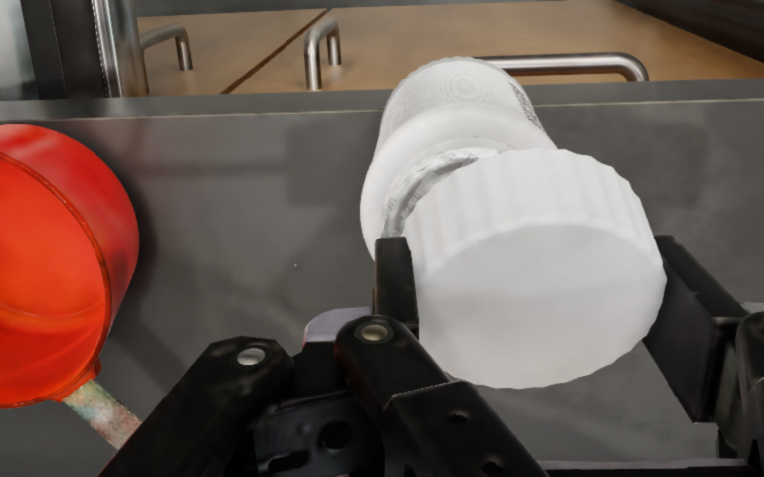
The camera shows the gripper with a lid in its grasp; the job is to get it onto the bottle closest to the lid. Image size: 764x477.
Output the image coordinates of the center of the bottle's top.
(470, 235)
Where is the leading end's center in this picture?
(520, 245)
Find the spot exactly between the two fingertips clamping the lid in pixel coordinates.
(519, 271)
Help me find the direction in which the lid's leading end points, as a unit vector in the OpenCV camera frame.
[-0.04, -0.68, 0.73]
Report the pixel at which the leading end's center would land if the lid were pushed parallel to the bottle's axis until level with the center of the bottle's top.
(514, 224)
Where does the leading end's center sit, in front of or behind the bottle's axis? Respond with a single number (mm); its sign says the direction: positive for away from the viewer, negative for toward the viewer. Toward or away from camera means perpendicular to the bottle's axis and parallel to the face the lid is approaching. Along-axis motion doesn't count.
-0.6
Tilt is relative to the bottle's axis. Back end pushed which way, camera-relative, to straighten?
Toward the camera.
